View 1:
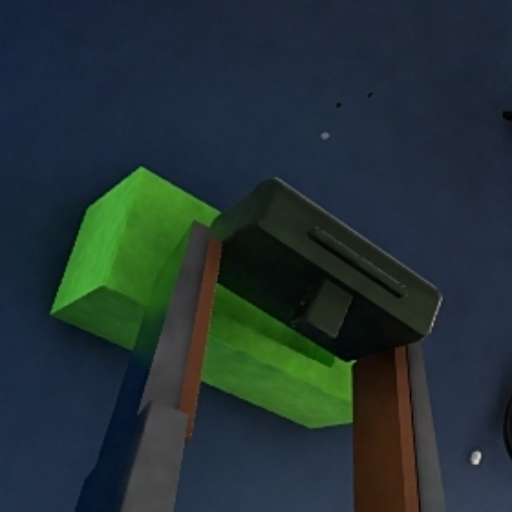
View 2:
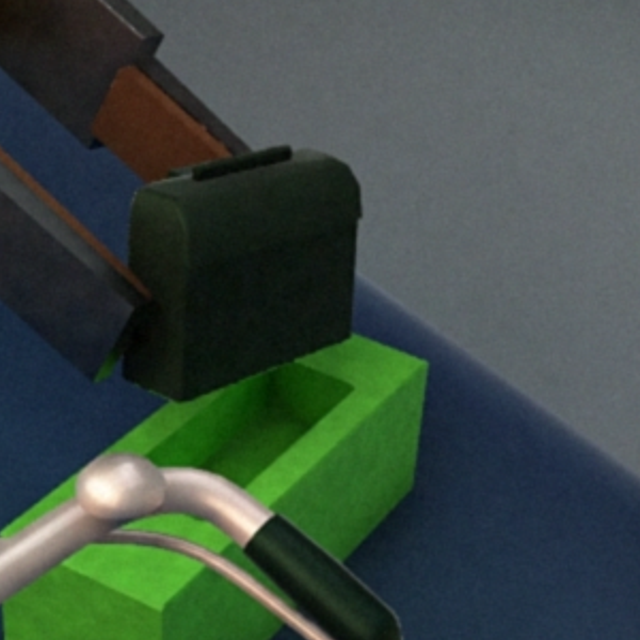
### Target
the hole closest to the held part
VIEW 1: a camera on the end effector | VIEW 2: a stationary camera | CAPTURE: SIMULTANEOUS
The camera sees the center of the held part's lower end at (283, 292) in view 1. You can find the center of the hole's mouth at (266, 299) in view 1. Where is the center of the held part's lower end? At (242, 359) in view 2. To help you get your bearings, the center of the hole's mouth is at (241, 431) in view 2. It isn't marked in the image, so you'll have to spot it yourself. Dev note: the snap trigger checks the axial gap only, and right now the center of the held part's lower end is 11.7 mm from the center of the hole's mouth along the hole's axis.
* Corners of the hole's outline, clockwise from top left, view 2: (110, 482), (273, 352), (358, 386), (204, 524)
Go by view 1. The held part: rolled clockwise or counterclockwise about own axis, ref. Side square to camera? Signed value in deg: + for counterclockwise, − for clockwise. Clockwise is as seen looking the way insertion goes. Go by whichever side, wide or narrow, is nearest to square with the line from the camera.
+35
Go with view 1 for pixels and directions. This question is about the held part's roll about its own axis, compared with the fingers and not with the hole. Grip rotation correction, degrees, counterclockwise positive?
+7°
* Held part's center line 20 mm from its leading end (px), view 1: (328, 269)
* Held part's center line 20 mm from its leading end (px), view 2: (250, 244)
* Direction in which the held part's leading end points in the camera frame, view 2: [-0.12, 0.91, 0.40]
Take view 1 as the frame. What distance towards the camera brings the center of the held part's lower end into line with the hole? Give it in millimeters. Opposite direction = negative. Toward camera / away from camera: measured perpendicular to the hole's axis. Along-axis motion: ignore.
-4.3
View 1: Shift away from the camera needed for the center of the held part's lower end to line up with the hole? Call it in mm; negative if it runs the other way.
+4.3
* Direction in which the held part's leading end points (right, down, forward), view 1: [-0.45, 0.17, 0.87]
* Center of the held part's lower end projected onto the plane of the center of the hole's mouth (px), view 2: (239, 416)
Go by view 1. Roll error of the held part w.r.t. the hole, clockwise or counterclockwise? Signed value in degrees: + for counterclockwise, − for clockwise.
-9
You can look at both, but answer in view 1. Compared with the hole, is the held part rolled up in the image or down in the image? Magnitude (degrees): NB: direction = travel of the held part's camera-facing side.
9° up
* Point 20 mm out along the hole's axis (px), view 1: (320, 278)
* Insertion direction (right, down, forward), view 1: [-0.60, 0.19, 0.77]
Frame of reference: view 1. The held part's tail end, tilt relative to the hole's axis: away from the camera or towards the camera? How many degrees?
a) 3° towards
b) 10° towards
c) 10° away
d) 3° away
b
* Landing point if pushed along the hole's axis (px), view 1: (252, 303)
